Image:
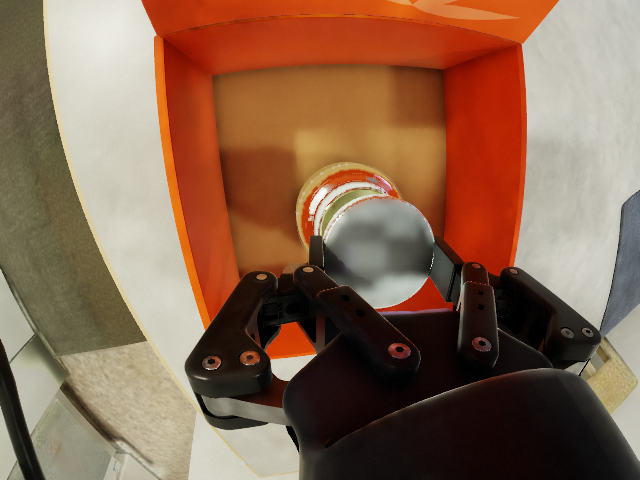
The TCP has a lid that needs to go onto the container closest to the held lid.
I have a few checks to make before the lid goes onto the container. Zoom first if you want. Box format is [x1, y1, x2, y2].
[270, 130, 460, 320]
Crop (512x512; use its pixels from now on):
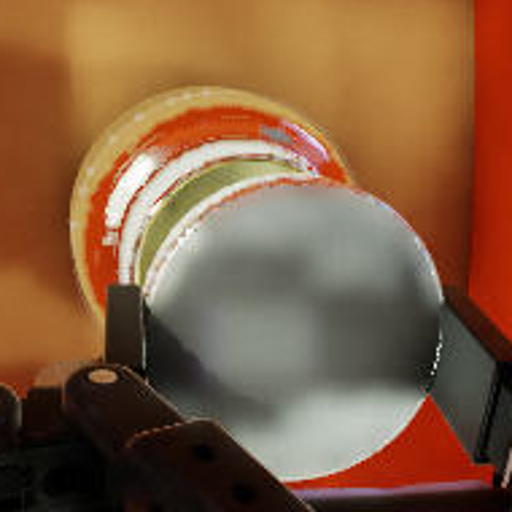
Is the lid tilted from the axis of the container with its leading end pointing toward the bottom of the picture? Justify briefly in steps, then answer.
Leading end at [287, 322]
10 mm back along its center line: [296, 333]
If it were straight, that would be at [302, 339]
The difference has a component of 6.4 px toward the top of the picture
At about 4.59 px/mm, that's 6.4 / 4.59 = 1.4 mm
Its tail end leans asin(1.4 / 10) = 8° that way, so its leading end points toward the bottom of the picture
=> yes
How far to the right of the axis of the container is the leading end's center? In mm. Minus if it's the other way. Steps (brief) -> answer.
Leading end at [287, 322], container at [249, 271]
Gap along the axis ≈ 28.1 mm
Pushed straight on, it lands at [253, 281]
Its miss has a component of 4.6 px to the right
Scale that way ≈ 3.92 px/mm
Offset = 4.6 / 3.92 = 1.2 mm
=> +1.2
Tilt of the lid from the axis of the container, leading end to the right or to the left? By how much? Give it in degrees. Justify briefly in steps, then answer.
Leading end at [287, 322]
10 mm back along its center line: [296, 333]
If it were straight, that would be at [302, 339]
The difference has a component of 6.1 px to the left
At about 4.65 px/mm, that's 6.1 / 4.65 = 1.3 mm
Its tail end leans asin(1.3 / 10) = 7° that way, so its leading end points to the right
=> right, 7°
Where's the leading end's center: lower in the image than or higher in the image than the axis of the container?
lower
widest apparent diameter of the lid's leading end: 293 px
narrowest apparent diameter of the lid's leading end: 280 px
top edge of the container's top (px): [253, 151]
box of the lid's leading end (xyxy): [139, 173, 426, 459]
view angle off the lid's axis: 17°
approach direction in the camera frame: [-0.13, -0.33, 0.94]
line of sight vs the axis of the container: 23°
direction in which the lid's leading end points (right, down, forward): [0.00, -0.19, 0.98]
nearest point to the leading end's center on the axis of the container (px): [283, 311]
